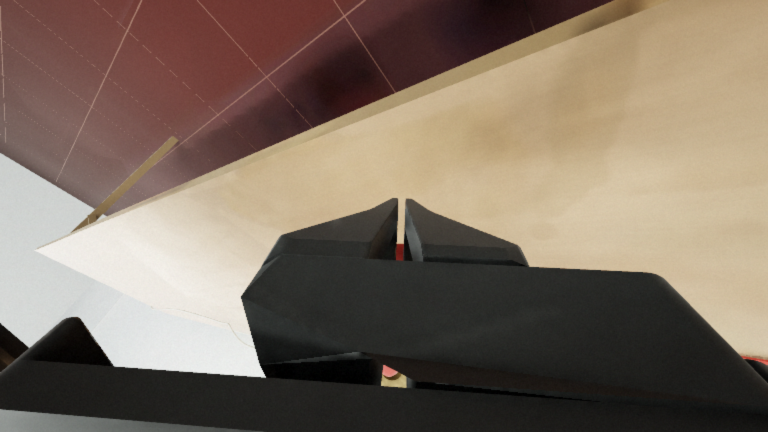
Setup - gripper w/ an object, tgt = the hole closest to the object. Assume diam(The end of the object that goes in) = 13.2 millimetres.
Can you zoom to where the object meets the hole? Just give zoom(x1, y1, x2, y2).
zoom(340, 320, 440, 420)
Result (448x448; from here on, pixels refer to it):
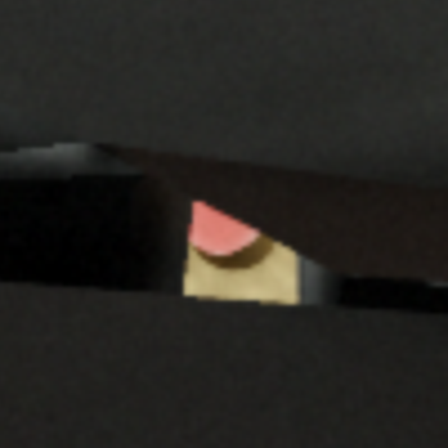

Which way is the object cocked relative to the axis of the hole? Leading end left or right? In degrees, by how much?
Hard to tell from this view: probably between 55 deg left and 18 deg right. A closer look or another angle would help.

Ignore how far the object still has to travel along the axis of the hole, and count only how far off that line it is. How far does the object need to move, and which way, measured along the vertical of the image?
4.5 mm toward the top

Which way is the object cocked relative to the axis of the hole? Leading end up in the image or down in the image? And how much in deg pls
Hard to tell from this view: somewhere between 6 deg down and 80 deg down. A closer look or another angle would help.

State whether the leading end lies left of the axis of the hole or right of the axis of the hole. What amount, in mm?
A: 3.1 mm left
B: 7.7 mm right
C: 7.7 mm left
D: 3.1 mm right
A

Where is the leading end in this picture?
(220,213)

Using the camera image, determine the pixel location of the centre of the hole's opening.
(232,214)

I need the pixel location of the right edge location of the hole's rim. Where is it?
(283,215)

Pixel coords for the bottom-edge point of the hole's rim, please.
(233,270)

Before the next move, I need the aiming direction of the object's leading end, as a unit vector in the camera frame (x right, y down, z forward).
[-0.04, 0.78, 0.62]

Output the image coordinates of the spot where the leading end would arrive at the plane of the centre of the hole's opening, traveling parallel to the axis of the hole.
(213,246)
